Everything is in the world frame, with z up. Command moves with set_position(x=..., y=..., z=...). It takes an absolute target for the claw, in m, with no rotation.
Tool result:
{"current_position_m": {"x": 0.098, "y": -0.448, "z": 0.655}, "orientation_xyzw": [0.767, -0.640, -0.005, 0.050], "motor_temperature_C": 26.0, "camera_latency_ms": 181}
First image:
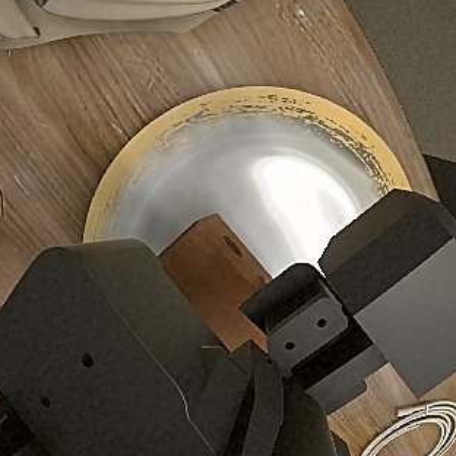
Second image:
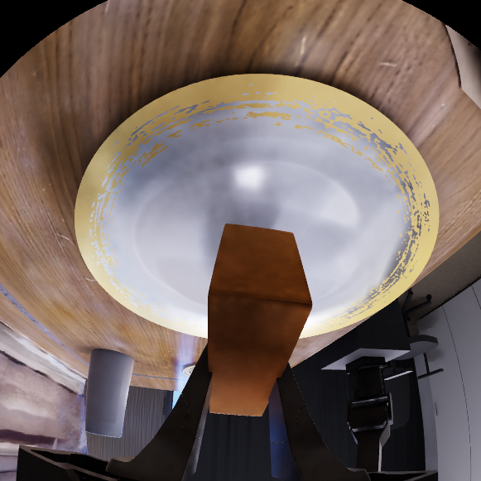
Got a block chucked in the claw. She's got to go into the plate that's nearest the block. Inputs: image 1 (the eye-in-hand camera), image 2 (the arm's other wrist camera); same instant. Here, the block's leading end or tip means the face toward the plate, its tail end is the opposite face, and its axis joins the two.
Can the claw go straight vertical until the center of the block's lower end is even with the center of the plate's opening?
set_position(x=0.098, y=-0.448, z=0.629)
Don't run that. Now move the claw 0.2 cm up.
set_position(x=0.098, y=-0.448, z=0.657)
